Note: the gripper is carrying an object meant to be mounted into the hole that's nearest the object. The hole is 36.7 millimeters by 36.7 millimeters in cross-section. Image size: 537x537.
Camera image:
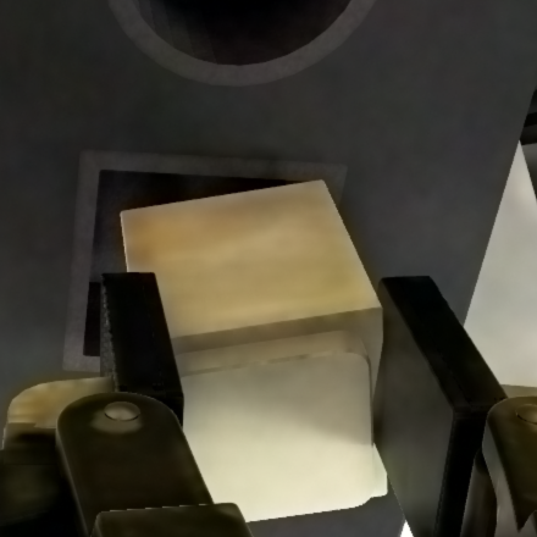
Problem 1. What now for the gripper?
Roll the object 13 degrees clockwise, as seen from its tail end. Move the object 0.5 cm to the left and 0.3 cm away from the viewer. Then slide it straight in.
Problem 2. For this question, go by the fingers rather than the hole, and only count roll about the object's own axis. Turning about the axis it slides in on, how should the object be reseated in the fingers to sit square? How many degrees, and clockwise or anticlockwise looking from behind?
10 degrees clockwise
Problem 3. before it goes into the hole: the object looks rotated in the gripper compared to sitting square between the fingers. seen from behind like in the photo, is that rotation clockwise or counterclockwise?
counterclockwise
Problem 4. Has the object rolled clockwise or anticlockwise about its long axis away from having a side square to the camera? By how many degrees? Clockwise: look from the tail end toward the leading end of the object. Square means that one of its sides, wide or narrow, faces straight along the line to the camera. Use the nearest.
8 degrees clockwise
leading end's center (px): (230, 282)
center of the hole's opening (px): (197, 272)
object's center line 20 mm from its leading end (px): (248, 349)
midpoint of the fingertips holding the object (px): (255, 342)
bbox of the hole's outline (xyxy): [82, 169, 323, 366]
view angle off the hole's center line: 31 degrees
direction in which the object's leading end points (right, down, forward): [-0.02, -0.54, 0.84]
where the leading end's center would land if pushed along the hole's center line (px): (223, 251)
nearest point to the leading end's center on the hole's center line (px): (203, 304)
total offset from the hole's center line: 0.6 cm
